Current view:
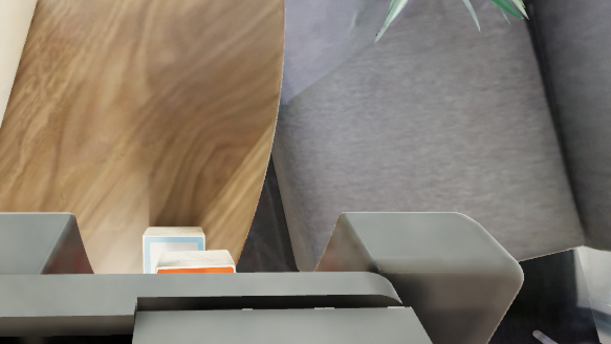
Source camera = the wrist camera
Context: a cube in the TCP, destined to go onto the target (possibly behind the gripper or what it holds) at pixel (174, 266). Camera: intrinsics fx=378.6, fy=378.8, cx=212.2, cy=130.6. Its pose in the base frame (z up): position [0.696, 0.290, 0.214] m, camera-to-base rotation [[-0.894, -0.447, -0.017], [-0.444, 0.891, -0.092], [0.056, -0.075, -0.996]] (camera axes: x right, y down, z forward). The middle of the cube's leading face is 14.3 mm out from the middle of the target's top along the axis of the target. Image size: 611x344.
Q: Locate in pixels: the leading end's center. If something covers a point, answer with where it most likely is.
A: (195, 285)
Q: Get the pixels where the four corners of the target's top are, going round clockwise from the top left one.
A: (144, 237), (204, 235), (205, 295), (143, 297)
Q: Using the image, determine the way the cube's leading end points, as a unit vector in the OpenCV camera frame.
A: [-0.05, 0.08, 1.00]
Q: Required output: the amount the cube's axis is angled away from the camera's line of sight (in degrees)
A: 17
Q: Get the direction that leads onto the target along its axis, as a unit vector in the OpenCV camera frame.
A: [-0.06, 0.07, 1.00]
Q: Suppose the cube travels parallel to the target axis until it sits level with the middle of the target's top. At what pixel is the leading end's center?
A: (195, 275)
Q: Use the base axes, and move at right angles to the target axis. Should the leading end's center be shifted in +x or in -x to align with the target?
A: +x
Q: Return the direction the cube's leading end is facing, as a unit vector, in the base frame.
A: [-0.01, 0.00, -1.00]
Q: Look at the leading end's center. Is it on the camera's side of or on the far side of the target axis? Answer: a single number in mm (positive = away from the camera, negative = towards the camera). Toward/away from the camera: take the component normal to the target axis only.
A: 4
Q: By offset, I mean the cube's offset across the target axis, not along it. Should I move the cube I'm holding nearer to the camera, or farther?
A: I should move it nearer.
